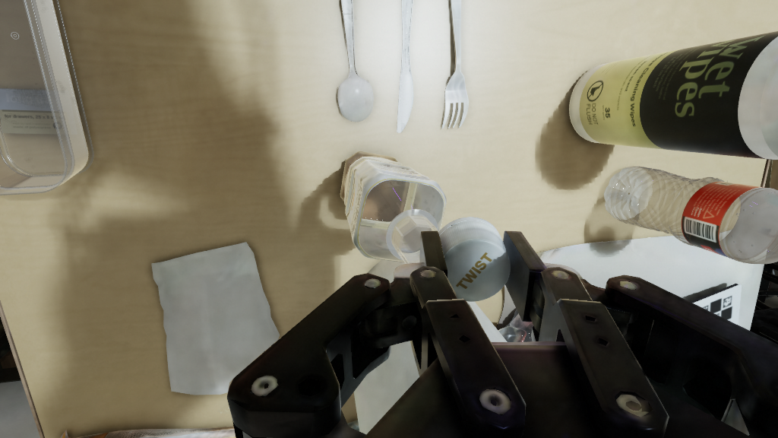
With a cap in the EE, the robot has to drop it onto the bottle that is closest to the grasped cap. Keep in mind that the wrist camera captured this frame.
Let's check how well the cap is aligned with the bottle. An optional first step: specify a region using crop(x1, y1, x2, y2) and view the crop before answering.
crop(360, 160, 510, 310)
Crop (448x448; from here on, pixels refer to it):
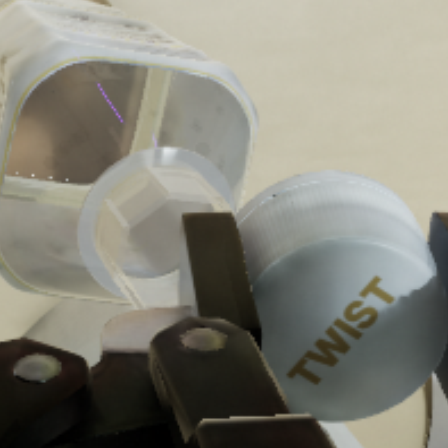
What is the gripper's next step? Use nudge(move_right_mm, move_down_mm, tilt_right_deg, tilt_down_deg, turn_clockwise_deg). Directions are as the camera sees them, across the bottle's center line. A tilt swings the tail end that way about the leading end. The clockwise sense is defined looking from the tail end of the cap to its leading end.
nudge(-12.0, 10.0, 11, -6, 0)
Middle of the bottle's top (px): [184, 260]
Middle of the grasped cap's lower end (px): [317, 264]
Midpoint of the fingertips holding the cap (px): [323, 272]
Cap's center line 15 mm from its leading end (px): [335, 310]
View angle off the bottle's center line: 24°
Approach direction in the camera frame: [-0.17, -0.26, 0.95]
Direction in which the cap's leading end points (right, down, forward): [0.02, -0.36, 0.93]
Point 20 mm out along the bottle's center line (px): [215, 299]
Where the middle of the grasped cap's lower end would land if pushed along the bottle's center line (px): [250, 203]
